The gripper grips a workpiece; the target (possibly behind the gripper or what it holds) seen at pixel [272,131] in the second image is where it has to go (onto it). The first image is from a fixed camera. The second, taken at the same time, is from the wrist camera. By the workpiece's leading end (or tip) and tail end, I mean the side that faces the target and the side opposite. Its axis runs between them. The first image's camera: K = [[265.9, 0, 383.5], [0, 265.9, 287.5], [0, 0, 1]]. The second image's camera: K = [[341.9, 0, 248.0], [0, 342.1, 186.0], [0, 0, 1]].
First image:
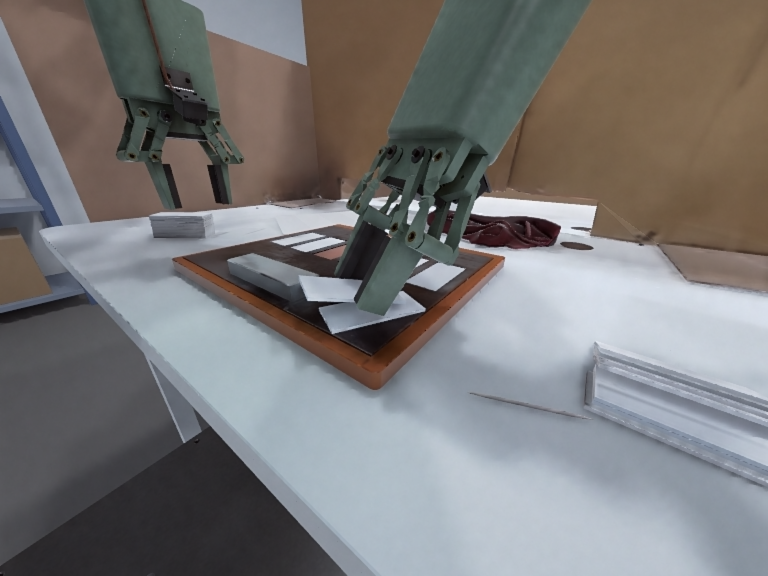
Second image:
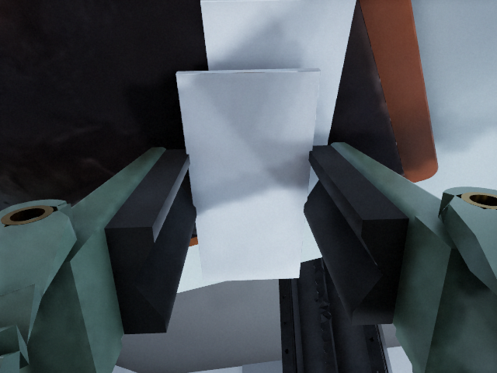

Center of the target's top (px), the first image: (372, 308)
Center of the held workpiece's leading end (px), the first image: (353, 291)
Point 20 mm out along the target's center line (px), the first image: (372, 284)
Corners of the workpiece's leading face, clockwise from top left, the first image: (297, 278), (385, 284), (405, 303), (307, 300)
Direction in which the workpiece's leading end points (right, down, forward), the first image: [-0.26, 0.90, 0.36]
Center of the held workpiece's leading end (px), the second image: (249, 193)
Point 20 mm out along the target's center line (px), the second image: (274, 179)
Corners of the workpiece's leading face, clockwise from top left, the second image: (177, 71), (318, 68), (298, 273), (203, 277)
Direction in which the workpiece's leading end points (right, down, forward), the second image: [-0.04, -0.57, 0.82]
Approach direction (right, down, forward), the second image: [0.02, -0.75, 0.66]
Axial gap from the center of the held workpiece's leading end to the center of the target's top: 13.9 mm
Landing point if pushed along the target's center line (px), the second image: (250, 161)
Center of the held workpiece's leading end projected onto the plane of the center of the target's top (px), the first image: (353, 307)
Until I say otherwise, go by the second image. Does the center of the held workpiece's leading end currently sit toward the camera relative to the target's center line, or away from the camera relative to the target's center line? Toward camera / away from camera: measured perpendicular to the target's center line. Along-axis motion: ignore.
Away
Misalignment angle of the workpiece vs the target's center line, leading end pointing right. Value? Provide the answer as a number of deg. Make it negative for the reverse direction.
-4
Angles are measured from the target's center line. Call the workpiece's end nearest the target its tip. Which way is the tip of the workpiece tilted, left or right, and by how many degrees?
Left, 4 degrees
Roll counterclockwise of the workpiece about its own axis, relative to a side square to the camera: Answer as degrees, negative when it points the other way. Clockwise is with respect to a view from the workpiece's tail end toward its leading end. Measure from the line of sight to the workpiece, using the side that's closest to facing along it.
-3
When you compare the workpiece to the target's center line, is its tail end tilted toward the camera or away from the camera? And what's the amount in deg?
14° toward
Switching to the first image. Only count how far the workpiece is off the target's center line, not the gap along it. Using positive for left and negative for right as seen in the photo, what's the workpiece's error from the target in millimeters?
+14.7 mm
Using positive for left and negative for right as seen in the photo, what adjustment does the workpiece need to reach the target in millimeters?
-14.7 mm
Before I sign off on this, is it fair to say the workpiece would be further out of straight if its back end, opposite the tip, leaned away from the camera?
Yes
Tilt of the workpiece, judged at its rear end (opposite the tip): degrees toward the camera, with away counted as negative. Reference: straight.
-2°
